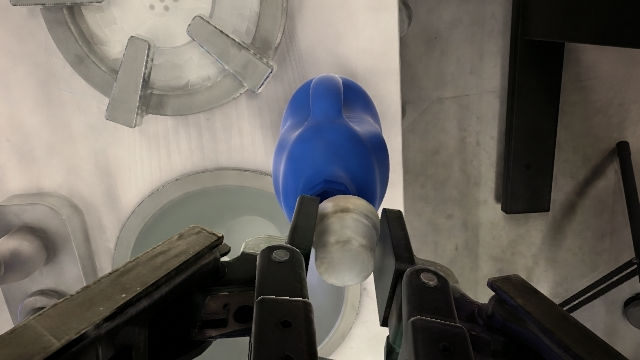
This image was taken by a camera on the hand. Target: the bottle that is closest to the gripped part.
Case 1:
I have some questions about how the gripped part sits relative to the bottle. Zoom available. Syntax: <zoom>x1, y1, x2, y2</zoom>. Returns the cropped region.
<zoom>250, 140, 420, 310</zoom>
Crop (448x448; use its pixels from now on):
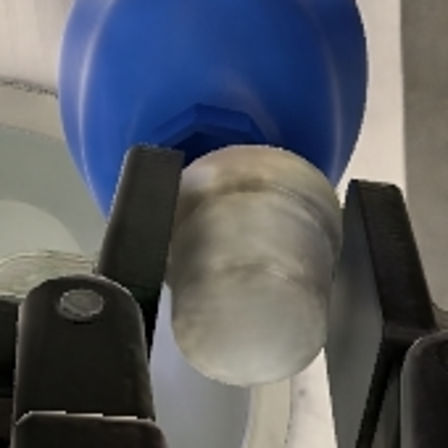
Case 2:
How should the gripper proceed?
Swing the gripped part's back end 2 degrees right and 9 degrees closer to the camera, pivoting on its leading end. Shift the gripped part 5.9 mm left and 3.3 mm closer to the camera. Then guide it straight on.
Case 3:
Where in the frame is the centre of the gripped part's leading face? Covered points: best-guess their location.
[252, 220]
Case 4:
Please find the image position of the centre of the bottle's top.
[209, 188]
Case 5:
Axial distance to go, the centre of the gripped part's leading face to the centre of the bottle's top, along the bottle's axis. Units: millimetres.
3.5 mm
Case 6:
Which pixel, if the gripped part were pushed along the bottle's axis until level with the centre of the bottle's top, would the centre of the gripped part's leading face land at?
[251, 210]
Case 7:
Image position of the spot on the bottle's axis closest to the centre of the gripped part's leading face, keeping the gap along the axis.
[208, 198]
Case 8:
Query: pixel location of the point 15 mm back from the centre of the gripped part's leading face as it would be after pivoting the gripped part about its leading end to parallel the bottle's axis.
[254, 270]
